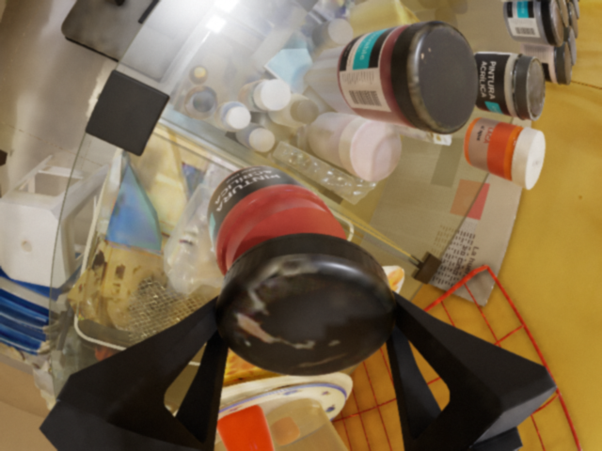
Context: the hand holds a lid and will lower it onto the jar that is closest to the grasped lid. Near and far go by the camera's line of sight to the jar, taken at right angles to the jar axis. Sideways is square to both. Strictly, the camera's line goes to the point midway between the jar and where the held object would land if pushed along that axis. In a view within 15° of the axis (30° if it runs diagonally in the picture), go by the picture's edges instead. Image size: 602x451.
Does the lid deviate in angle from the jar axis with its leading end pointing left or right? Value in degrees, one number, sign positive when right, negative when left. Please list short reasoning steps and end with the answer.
Leading end at (305, 306)
10 mm back along its center line: (306, 325)
If it were straight, that would be at (316, 322)
The difference has a component of 9.7 px left
At about 2.62 px/mm, that's 9.7 / 2.62 = 3.7 mm
Its rear end leans asin(3.7 / 10) = 22° that way, so its leading end points right
Answer: 22

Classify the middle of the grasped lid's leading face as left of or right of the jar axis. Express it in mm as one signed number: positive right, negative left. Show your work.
Leading end at (305, 306), jar at (293, 266)
Gap along the axis ≈ 26.2 mm
Pushed straight on, it lands at (282, 271)
Its miss has a component of 11.8 px left
Scale that way ≈ 2.07 px/mm
Offset = 11.8 / 2.07 = 5.7 mm
Answer: -5.7

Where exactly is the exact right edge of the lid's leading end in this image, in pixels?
(386, 274)

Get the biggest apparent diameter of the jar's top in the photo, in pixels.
126

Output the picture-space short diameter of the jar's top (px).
96

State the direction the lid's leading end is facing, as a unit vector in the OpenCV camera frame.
[0.00, -0.47, 0.88]

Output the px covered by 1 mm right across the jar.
2.1

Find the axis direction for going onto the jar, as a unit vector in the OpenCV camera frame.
[-0.41, -0.41, 0.81]

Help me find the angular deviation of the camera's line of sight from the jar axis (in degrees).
41
